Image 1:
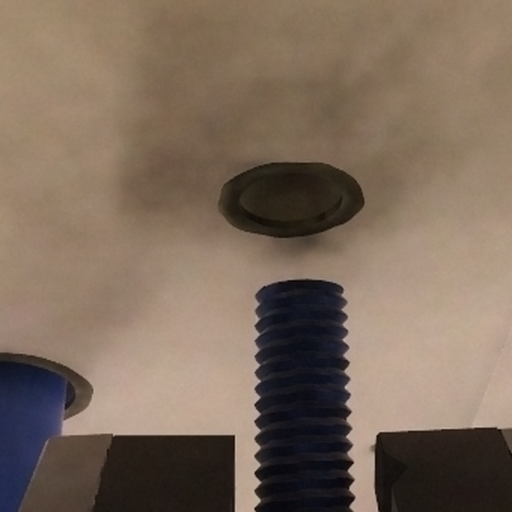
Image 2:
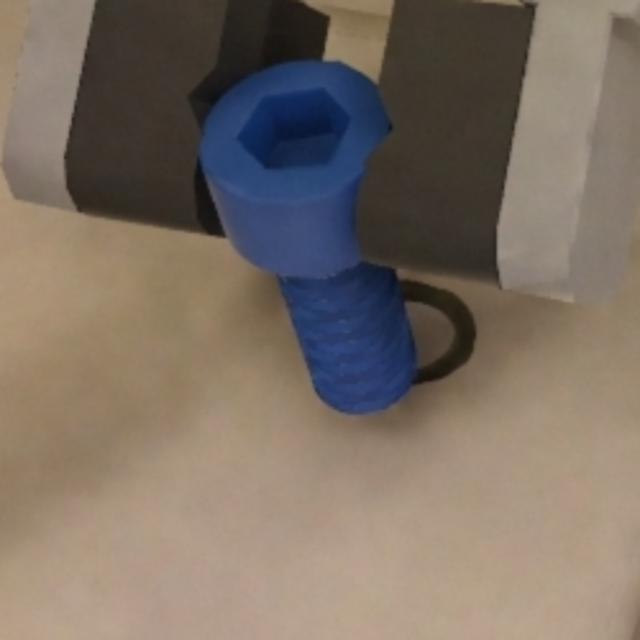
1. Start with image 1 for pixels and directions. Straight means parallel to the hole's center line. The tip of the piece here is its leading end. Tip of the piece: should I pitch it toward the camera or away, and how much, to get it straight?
Away, 11.2°
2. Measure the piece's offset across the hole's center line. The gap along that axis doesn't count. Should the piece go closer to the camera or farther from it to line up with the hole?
Closer
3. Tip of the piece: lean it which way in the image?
Left
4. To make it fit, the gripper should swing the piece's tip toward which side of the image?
Left
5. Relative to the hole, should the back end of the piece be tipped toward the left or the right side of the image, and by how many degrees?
Toward the right side, 2.3 degrees
